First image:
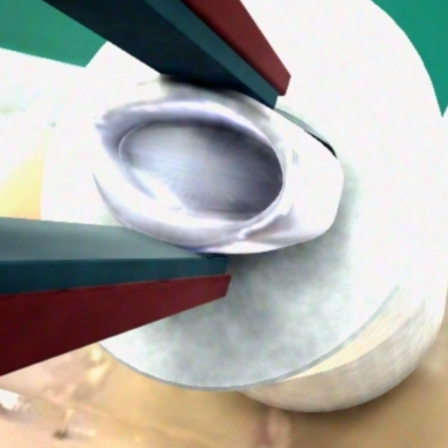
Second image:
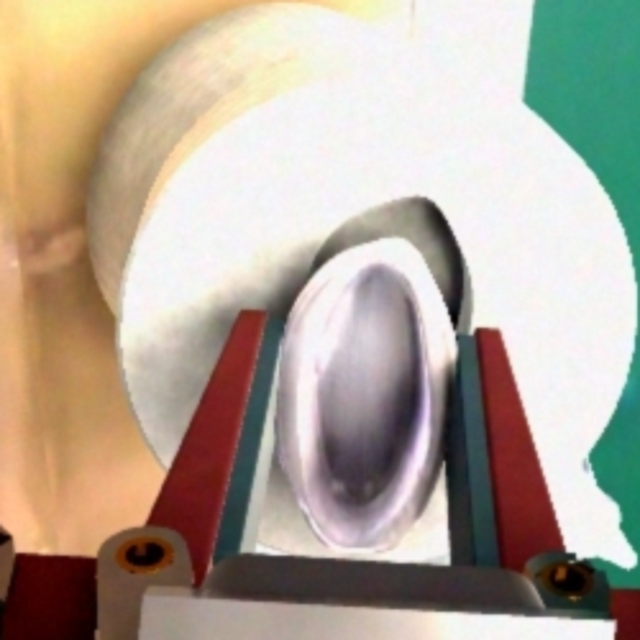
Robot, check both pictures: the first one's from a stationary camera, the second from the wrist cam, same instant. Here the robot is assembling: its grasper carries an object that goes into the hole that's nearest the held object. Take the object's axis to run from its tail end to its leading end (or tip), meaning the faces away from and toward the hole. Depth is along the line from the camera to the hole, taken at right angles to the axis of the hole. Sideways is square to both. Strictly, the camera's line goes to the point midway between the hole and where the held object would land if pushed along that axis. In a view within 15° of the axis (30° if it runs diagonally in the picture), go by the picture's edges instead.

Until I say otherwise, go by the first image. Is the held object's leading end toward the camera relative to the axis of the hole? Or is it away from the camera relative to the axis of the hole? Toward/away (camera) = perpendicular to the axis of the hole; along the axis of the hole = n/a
Toward
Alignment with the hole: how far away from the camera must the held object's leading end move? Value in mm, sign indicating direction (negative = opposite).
6.4
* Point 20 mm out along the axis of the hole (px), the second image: (397, 378)
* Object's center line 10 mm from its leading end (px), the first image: (197, 166)
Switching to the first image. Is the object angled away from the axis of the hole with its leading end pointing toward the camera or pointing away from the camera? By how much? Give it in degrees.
Toward, 5 deg
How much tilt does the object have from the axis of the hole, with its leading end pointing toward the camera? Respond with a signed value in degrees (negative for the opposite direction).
5
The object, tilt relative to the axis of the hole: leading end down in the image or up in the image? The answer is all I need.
Up
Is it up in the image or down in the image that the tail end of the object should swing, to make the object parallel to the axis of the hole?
Up
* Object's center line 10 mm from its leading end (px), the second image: (365, 391)
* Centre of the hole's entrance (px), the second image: (385, 331)
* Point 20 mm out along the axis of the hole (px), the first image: (165, 128)
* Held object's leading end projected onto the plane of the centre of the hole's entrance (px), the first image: (242, 183)
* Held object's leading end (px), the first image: (231, 177)
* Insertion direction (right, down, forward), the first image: [0.24, 0.21, 0.95]
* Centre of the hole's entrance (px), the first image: (222, 162)
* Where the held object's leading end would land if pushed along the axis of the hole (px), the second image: (364, 363)
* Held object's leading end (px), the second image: (366, 373)
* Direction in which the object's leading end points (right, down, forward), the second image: [-0.08, -0.11, 0.99]
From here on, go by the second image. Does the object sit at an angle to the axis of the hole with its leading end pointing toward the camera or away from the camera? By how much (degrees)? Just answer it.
Away, 8 deg
